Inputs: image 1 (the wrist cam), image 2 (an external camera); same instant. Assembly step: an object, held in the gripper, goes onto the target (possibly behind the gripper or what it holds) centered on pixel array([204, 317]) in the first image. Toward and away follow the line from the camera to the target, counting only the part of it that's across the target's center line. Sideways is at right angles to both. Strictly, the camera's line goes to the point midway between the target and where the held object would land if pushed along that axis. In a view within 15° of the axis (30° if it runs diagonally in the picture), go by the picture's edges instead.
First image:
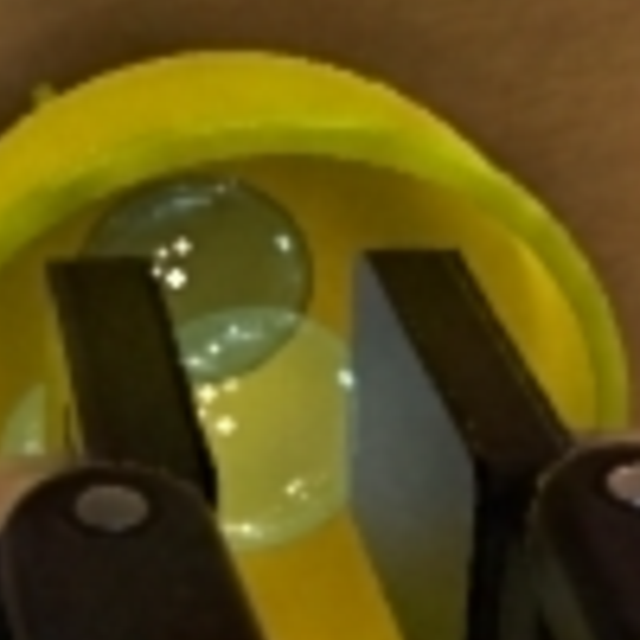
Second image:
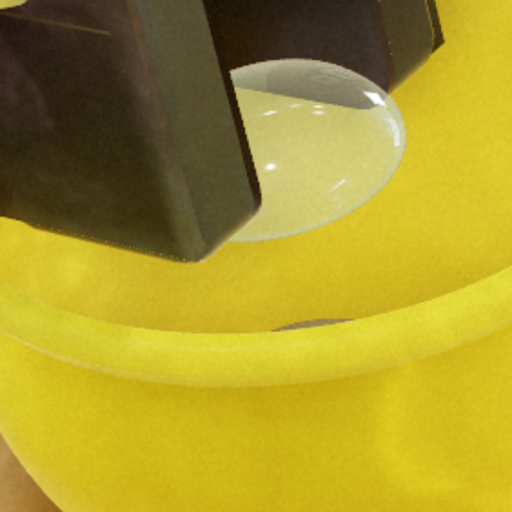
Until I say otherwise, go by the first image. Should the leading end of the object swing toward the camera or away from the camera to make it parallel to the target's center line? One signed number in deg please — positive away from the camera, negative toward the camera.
-3

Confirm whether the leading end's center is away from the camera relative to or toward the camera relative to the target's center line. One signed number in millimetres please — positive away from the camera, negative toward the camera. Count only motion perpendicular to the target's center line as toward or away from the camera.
0
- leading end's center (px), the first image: (239, 415)
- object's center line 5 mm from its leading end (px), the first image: (250, 447)
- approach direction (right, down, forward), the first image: [-0.02, -0.48, 0.88]
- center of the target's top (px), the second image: (307, 353)
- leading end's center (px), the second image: (279, 183)
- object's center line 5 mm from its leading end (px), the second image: (267, 127)
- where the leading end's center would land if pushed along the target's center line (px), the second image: (307, 352)
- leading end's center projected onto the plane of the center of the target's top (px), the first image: (206, 315)
